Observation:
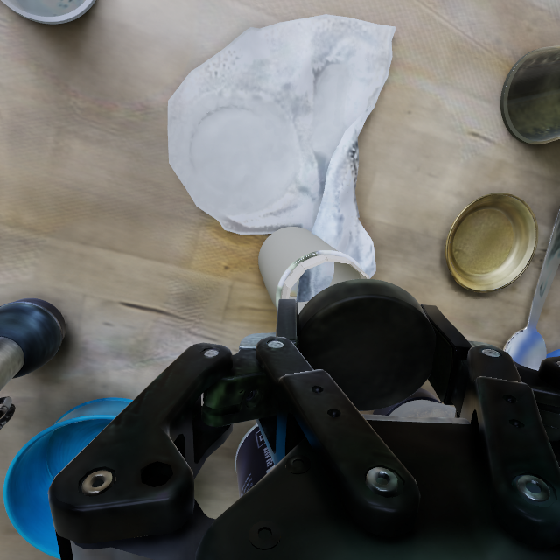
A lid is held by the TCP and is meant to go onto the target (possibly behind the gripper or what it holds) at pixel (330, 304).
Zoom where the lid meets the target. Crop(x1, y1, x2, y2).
crop(240, 190, 470, 420)
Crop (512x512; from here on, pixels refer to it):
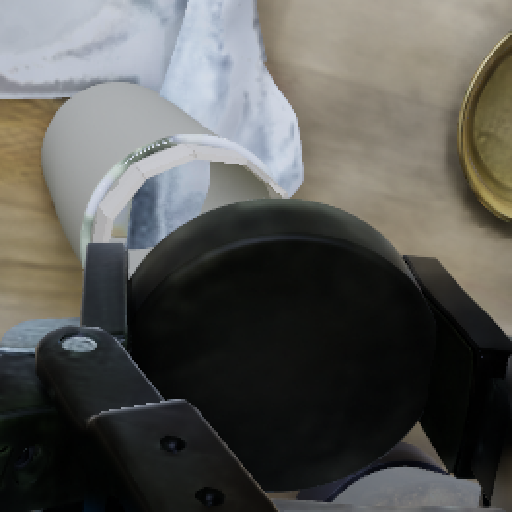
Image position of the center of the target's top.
x=202, y=255
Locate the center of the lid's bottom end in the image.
x=266, y=328
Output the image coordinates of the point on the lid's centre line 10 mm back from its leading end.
x=276, y=363
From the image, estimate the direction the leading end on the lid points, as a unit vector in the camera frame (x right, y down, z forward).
[0.02, -0.44, 0.90]
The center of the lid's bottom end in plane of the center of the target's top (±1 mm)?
no
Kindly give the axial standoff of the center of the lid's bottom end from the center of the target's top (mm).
39.3 mm
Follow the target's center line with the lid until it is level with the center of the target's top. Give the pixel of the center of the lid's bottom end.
x=199, y=256
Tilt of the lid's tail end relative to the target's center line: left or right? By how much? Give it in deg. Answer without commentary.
left, 11 deg
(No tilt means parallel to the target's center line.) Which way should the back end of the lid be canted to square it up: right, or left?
It should be canted right.
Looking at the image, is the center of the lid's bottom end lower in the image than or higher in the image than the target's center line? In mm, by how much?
lower, 0.3 mm
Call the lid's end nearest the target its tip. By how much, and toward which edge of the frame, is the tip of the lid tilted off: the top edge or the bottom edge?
11° toward the top edge
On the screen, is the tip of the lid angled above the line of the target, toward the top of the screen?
Yes
